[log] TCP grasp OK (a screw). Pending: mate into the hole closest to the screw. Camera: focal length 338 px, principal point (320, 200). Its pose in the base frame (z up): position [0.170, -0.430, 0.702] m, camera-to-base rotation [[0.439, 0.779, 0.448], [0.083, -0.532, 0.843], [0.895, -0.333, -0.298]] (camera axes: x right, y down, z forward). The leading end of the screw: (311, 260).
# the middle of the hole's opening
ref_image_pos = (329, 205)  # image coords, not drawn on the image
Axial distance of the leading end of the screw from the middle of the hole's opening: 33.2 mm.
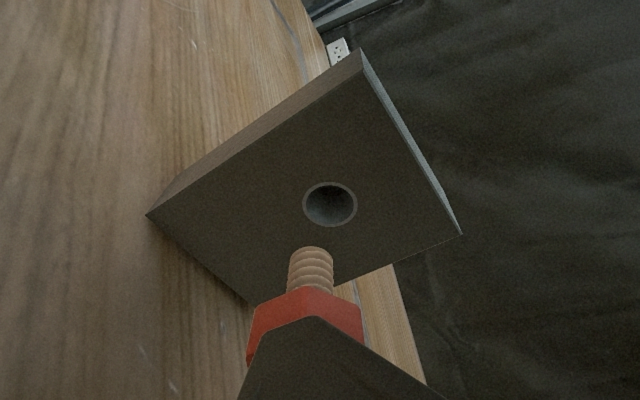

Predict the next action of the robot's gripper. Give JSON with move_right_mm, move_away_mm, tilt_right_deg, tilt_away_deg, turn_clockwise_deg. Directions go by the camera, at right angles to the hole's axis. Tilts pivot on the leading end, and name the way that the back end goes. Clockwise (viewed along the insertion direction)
{"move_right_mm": 4.4, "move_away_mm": 4.3, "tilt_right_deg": -3, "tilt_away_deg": 3, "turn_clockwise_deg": 0}
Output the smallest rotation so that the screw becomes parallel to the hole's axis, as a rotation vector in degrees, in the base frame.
[4, 0, 1]
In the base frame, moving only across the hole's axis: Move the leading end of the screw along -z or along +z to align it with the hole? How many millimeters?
+z, 1.7 mm
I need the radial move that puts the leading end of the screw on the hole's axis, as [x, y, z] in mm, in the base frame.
[5.9, 0.3, 1.7]
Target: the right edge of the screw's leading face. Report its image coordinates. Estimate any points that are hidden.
(332, 261)
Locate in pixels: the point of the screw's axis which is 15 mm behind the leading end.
(309, 302)
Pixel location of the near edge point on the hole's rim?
(331, 185)
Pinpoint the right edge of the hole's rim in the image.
(353, 207)
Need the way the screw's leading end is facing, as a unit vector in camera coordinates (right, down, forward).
[0.01, -0.53, 0.85]
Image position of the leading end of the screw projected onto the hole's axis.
(325, 272)
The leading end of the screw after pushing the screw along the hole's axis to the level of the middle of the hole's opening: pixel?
(318, 194)
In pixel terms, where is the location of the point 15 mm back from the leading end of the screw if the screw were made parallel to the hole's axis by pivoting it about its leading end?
(306, 304)
